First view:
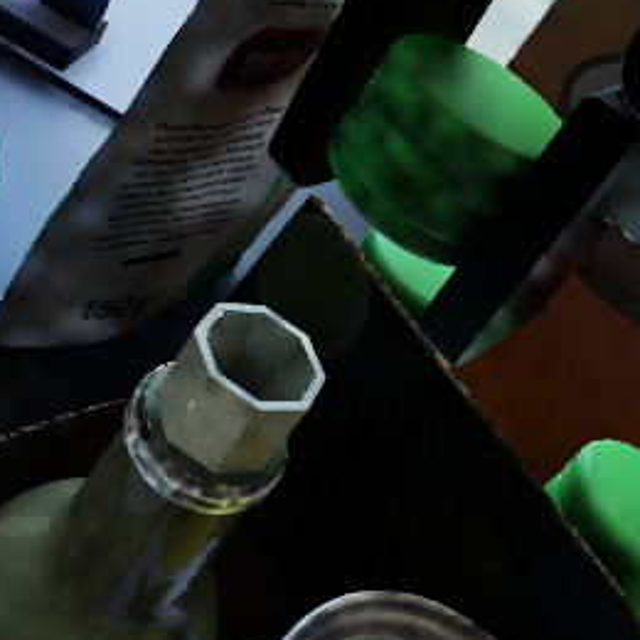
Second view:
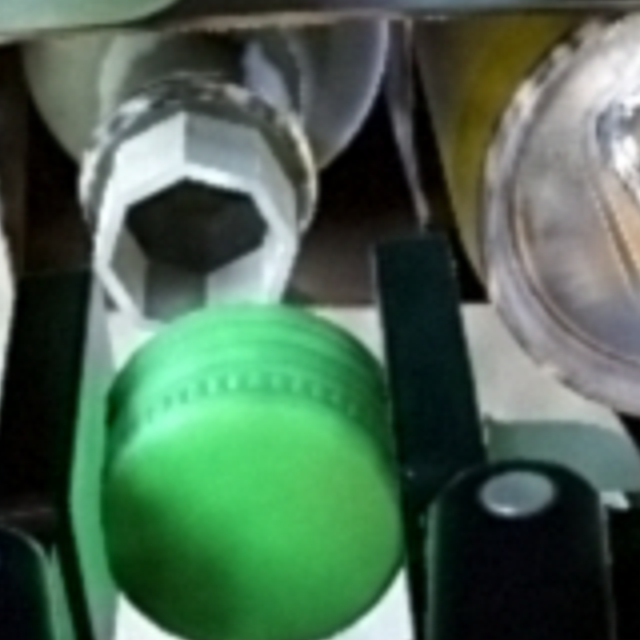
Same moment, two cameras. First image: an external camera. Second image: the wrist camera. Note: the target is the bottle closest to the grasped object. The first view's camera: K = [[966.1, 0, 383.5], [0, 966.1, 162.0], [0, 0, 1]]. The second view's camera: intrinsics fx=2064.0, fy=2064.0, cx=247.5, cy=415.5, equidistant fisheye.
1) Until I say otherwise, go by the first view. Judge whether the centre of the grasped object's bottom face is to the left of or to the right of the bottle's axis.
Right
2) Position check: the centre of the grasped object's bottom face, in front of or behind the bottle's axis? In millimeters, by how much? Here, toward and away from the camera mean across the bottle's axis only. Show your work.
The first view: leading end at [413, 201], bottle at [262, 354]
The second view: leading end at [252, 426], bottle at [195, 254]
Let g be the gap along the axis, d the offset away from the first view's camera, and s the offset to the right in the first view
s ≈ 4.7 mm
In the first view it looks 25.5 mm out along the axis: 0.77 g + 0.63 d - 0.01 s = 25.5
In the second view it looks 14.6 mm out along the axis: 0.43 g - 0.78 d - 0.46 s = 14.6
Solving: g = 35.0 mm, d = -2.2 mm
Answer: In front, 2.2 mm
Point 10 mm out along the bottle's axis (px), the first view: [295, 306]
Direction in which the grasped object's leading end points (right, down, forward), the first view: [-0.50, 0.74, 0.45]
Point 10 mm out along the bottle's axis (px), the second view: [194, 298]
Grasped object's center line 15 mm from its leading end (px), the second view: [254, 522]
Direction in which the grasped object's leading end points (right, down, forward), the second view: [-0.01, -0.50, 0.87]
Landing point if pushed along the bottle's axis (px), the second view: [248, 253]
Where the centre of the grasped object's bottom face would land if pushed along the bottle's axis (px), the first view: [283, 383]
